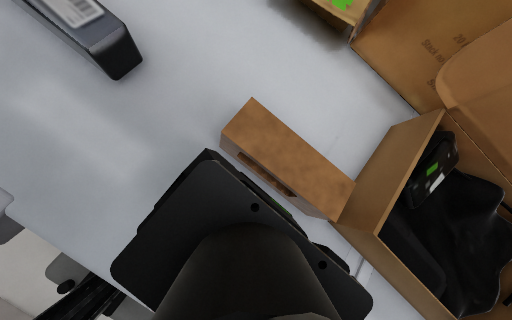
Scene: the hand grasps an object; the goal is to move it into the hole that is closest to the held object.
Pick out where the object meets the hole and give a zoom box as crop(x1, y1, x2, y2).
crop(220, 110, 360, 250)
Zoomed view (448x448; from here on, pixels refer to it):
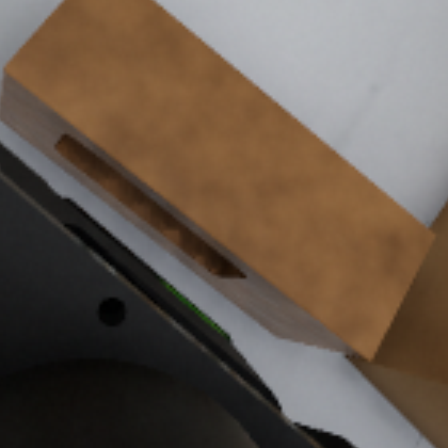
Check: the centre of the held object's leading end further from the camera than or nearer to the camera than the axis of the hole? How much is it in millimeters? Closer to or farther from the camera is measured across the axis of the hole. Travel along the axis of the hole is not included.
Hard to tell from this view: probably between 16.0 mm nearer and 2.0 mm further. I'd look again from closer, or from another side.
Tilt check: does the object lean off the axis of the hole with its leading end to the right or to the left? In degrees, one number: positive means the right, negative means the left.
3.0
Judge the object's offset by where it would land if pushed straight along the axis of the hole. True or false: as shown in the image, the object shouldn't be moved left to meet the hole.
False
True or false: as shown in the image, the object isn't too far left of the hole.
True
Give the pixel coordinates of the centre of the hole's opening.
(147, 210)
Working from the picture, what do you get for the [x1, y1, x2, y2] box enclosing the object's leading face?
[57, 192, 237, 339]
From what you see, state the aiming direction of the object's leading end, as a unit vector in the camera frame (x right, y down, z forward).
[0.62, -0.73, 0.29]
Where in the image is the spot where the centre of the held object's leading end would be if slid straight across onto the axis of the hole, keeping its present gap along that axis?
(118, 250)
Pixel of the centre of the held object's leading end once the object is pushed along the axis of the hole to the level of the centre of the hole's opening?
(172, 224)
